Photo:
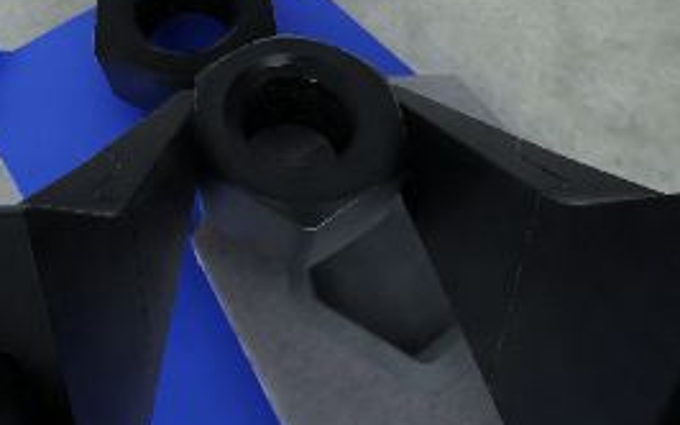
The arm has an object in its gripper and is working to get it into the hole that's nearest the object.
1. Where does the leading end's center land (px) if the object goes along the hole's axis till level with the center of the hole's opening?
[286, 176]
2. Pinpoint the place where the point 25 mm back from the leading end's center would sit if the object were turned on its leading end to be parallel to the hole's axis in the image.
[300, 131]
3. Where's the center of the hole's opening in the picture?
[401, 234]
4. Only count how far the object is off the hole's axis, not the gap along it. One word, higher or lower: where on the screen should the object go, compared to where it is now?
lower
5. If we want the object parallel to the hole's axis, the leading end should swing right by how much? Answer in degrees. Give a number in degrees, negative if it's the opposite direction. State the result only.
-1
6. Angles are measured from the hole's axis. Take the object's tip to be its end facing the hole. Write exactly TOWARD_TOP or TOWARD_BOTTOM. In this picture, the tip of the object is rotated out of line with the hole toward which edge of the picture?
TOWARD_BOTTOM
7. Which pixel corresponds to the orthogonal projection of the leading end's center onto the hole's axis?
[406, 231]
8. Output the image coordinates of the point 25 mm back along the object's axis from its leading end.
[296, 114]
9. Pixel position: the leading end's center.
[288, 172]
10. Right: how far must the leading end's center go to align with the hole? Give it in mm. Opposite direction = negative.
26.1
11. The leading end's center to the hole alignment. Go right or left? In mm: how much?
Right, 26.1 mm
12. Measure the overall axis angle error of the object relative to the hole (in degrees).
9°
